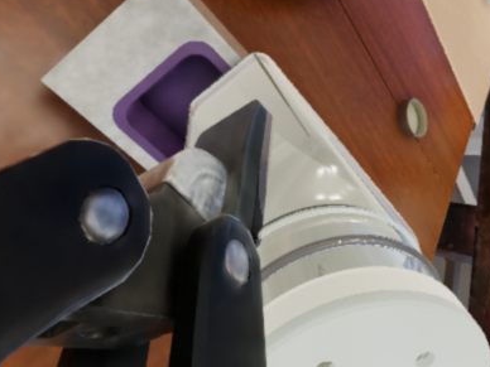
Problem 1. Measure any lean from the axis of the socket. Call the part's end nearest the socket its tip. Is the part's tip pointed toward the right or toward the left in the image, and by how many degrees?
Toward the left, 3°
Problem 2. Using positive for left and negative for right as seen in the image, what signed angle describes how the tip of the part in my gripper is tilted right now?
3°
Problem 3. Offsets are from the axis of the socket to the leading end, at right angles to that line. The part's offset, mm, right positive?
25.3 mm
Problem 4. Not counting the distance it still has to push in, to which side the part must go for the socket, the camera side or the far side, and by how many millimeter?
To the far side, 5.6 mm.
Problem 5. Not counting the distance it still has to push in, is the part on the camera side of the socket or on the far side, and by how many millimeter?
On the camera side, 5.6 mm.
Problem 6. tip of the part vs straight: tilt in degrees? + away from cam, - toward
+2°
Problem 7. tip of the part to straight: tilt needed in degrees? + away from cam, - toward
-2°
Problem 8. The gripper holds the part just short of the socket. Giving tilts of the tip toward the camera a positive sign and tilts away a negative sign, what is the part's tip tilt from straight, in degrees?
-2°
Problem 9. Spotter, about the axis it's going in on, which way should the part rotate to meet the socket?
Counterclockwise
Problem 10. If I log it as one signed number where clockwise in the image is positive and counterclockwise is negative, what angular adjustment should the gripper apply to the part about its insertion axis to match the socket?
-2°
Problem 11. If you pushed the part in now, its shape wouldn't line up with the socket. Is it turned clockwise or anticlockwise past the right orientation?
It's turned clockwise past it.
